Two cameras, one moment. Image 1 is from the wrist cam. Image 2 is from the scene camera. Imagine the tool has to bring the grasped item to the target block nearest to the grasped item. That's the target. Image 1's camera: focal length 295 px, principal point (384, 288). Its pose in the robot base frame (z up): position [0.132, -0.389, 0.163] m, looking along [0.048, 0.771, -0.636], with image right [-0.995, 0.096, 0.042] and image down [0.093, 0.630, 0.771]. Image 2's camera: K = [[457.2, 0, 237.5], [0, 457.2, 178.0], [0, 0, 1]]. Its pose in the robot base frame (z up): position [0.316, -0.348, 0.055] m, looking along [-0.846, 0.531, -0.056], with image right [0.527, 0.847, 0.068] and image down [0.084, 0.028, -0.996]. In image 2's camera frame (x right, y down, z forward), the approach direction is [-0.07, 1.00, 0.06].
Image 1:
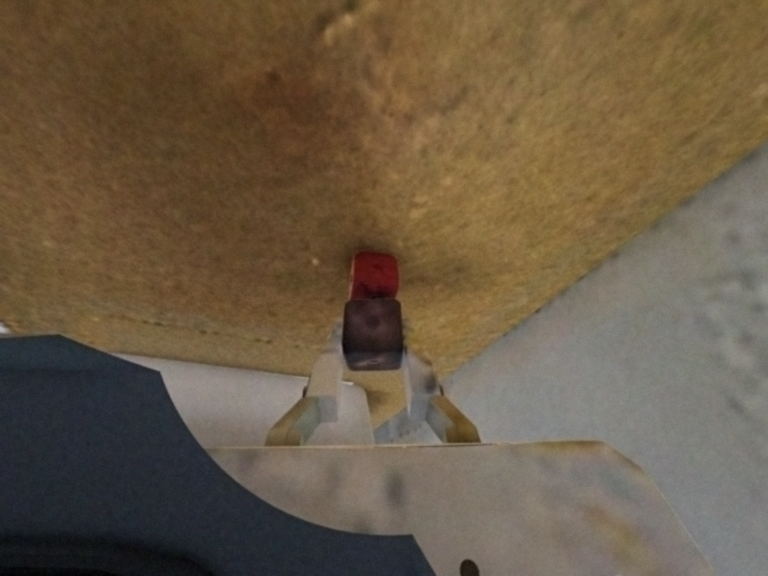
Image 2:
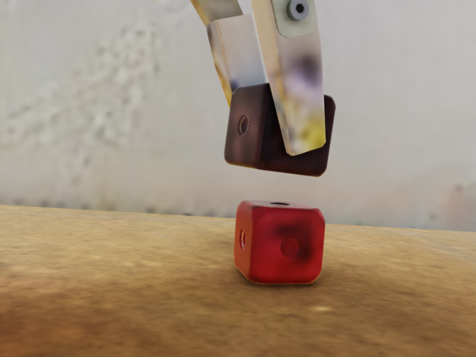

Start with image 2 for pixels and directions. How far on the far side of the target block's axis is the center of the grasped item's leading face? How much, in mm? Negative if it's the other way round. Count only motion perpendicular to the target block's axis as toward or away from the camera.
-2.8
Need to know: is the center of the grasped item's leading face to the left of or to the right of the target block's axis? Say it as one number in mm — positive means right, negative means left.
-4.5
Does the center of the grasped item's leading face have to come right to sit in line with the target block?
yes
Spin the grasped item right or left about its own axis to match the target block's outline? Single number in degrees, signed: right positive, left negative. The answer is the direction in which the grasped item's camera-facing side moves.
-12.4
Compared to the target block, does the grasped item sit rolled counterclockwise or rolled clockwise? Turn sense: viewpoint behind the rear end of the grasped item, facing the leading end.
counterclockwise
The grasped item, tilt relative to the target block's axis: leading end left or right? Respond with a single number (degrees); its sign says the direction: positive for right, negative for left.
-3.9
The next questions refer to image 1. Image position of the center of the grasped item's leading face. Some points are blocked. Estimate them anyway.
(373, 311)
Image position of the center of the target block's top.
(373, 298)
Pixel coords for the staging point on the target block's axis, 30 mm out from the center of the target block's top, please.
(374, 335)
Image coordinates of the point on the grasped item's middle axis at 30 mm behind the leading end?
(373, 353)
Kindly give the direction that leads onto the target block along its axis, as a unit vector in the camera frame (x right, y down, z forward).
[-0.04, -0.77, 0.64]
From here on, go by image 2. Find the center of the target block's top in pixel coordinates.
(279, 203)
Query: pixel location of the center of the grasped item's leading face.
(272, 170)
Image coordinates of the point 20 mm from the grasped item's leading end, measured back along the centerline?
(278, 126)
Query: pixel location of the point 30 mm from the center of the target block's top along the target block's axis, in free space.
(284, 138)
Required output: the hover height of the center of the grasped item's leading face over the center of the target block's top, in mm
15.0 mm
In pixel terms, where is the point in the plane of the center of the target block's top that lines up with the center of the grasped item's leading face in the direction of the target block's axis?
(269, 203)
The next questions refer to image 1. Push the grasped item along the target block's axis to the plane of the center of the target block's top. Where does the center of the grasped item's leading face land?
(373, 294)
